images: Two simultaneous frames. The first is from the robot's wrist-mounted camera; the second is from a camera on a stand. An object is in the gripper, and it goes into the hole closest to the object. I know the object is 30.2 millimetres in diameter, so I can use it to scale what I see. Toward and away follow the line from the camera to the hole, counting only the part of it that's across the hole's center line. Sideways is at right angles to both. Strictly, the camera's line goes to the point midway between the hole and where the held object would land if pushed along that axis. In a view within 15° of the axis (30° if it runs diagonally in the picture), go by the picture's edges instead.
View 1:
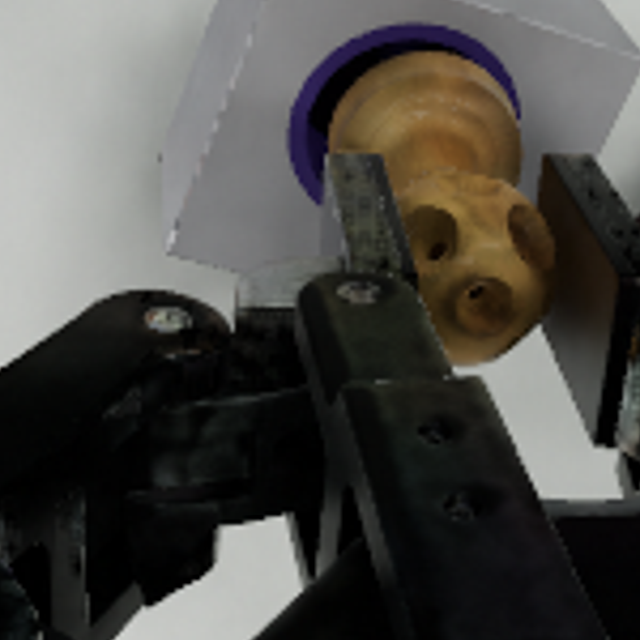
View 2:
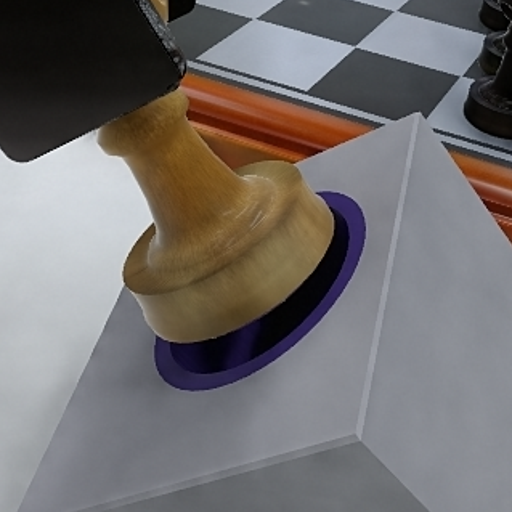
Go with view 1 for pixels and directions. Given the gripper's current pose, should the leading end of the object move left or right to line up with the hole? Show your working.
Leading end at [422, 140], hole at [405, 132]
Gap along the axis ≈ 4.2 mm
Pushed straight in, it lands at [417, 127]
Its miss has a component of 13.0 px right
Scale that way ≈ 6.2 px/mm
Offset = 13.0 / 6.2 = 2.1 mm
=> Left
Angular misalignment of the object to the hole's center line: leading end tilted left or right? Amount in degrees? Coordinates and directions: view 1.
Right, 1°
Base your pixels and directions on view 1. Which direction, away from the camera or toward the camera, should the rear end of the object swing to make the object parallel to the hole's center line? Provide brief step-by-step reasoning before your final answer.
Leading end at [422, 140]
50 mm back along its center line: [476, 293]
If it were straight, that would be at [494, 329]
The difference has a component of 37.7 px toward the camera
At about 6.2 px/mm, that's 37.7 / 6.2 = 6.1 mm
Its rear end leans asin(6.1 / 50) = 7° that way, so its leading end points away from the camera
=> Away
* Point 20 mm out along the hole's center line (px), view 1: [428, 195]
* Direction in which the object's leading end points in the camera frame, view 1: [0.01, -0.31, 0.95]
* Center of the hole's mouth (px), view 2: [257, 283]
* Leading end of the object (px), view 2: [245, 270]
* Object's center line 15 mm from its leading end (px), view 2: [189, 191]
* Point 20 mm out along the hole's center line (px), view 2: [172, 191]
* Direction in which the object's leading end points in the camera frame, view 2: [0.42, 0.77, 0.48]
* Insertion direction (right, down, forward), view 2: [0.50, 0.69, 0.52]
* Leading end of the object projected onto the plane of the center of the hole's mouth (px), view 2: [262, 289]
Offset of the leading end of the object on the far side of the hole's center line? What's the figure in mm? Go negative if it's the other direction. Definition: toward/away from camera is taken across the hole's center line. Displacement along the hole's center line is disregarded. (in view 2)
-2.1
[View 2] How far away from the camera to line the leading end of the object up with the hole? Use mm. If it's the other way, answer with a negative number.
2.1
